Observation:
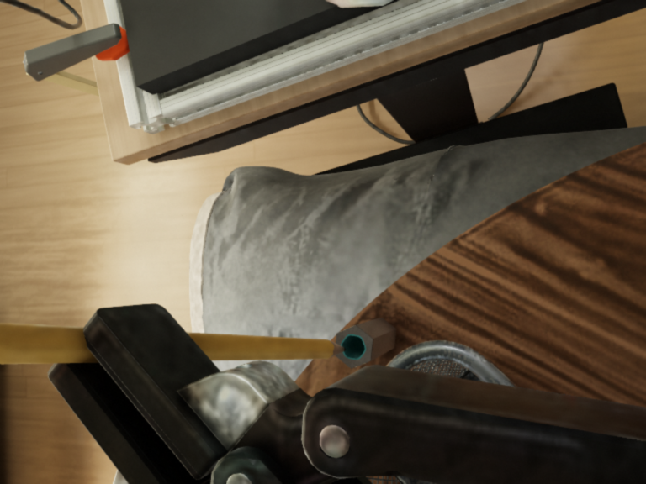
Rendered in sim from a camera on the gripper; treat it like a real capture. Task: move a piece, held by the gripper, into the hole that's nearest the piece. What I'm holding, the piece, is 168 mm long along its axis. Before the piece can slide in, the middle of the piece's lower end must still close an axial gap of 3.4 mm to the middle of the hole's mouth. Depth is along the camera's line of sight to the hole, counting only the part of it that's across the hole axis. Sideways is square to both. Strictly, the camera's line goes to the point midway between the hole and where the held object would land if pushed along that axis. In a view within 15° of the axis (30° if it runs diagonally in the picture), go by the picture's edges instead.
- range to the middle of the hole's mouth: 23.3 cm
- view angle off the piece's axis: 25°
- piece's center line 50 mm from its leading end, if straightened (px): (298, 368)

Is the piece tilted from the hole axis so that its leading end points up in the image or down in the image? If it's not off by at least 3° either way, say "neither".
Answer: down

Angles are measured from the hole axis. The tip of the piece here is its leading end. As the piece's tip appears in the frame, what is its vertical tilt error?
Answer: Tip tilted down
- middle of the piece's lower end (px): (345, 349)

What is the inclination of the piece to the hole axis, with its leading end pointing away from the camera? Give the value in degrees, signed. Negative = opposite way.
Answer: -4

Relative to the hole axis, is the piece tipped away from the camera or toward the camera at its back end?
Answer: away
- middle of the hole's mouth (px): (353, 347)
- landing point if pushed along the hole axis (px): (347, 348)

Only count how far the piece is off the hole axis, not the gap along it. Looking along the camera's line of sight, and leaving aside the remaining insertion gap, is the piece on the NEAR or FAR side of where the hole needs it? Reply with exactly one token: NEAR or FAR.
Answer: FAR

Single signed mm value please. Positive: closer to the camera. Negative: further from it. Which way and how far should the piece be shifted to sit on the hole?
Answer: 2.5
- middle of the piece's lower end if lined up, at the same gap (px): (350, 348)
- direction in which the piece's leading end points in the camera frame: [0.45, 0.17, 0.88]
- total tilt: 10°
